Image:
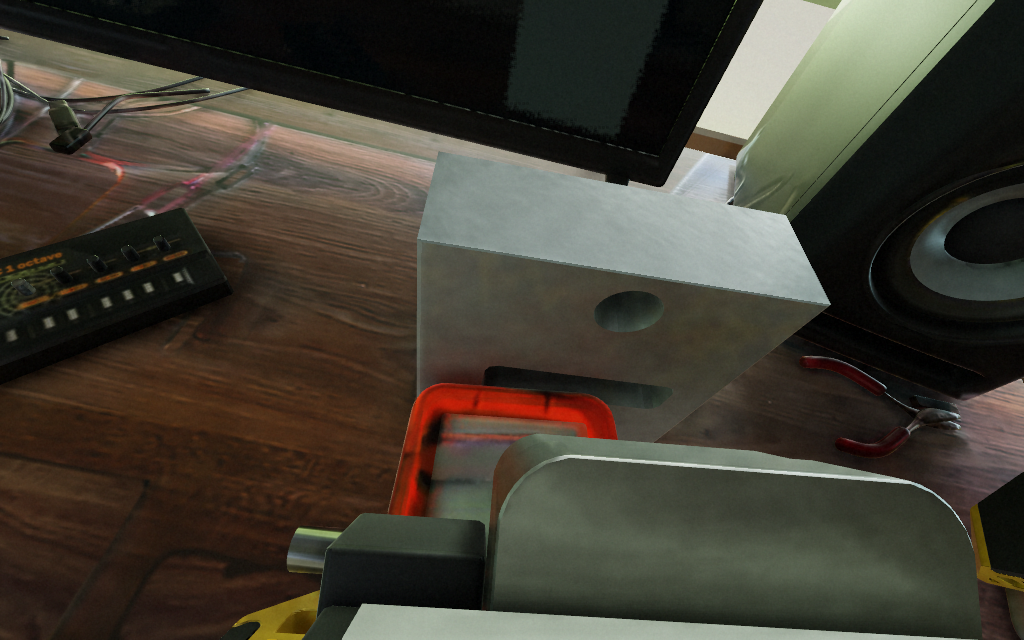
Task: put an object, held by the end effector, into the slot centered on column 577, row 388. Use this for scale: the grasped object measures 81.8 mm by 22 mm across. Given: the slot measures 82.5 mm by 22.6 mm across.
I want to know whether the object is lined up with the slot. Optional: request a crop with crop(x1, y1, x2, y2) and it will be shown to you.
crop(200, 100, 740, 640)
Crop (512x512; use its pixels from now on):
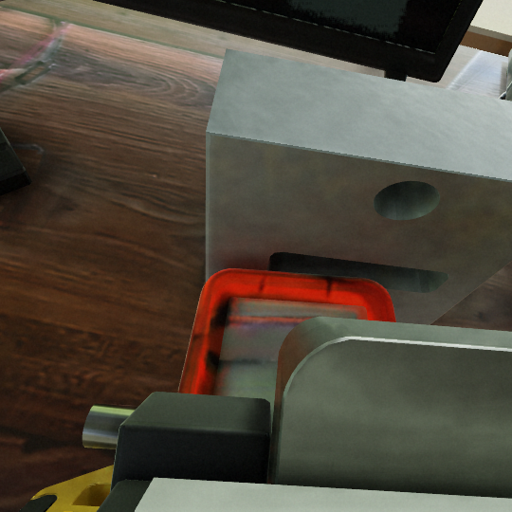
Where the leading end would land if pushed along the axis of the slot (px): (297, 273)

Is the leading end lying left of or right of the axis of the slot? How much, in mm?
Left, 27.4 mm
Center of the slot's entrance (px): (357, 273)
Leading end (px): (297, 283)
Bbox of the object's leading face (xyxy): [222, 264, 375, 300]
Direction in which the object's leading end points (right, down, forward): [0.02, -0.68, 0.73]

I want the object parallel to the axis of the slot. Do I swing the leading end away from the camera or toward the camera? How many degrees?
Toward, 11°
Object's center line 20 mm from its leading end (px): (296, 322)

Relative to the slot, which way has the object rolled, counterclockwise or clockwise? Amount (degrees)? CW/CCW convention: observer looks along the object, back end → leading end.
Counterclockwise, 6°

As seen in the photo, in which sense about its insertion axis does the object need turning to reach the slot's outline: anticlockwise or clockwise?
clockwise

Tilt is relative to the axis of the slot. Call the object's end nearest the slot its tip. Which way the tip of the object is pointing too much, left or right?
It points too much to the left.

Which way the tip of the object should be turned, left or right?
It should be turned to the right.
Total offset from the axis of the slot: 27.4 mm
